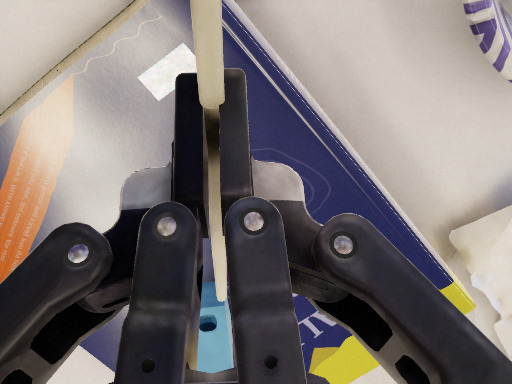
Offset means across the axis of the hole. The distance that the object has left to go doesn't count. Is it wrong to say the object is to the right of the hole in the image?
No
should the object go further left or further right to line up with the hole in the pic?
further left
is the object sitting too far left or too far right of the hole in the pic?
too far right
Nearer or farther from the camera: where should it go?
nearer
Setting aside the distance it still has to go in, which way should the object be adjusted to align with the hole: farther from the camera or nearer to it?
Nearer
